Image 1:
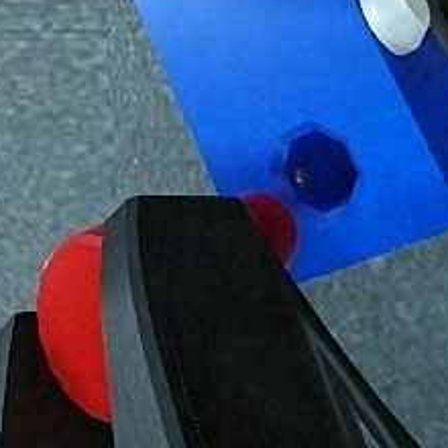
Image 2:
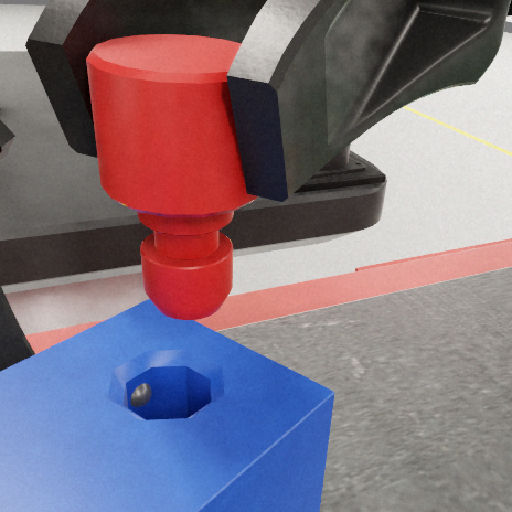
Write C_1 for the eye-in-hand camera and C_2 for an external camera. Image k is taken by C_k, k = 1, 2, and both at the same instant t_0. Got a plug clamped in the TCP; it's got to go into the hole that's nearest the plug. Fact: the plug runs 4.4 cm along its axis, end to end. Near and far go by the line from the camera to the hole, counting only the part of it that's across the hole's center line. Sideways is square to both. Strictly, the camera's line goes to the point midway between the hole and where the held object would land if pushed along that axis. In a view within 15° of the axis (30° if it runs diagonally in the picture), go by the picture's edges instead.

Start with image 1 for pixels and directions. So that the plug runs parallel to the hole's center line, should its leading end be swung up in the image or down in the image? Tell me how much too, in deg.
up, 2°
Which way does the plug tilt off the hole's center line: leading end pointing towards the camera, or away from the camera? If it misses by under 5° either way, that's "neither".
neither
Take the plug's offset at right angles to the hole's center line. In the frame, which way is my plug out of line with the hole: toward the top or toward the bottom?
bottom
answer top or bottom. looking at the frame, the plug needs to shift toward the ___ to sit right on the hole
top
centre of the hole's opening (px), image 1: (315, 174)
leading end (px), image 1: (271, 226)
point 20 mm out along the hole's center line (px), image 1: (264, 205)
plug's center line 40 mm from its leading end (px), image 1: (115, 318)
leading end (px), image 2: (189, 302)
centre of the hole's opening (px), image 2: (167, 382)
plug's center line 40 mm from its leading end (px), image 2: (181, 80)
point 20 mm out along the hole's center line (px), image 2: (163, 296)
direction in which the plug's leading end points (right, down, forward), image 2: [-0.07, 0.82, 0.57]
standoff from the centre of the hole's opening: 17.7 mm
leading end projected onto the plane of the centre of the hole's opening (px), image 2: (190, 377)
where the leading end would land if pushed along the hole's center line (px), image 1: (315, 196)
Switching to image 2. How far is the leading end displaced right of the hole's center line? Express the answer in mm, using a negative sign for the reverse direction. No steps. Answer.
4.6
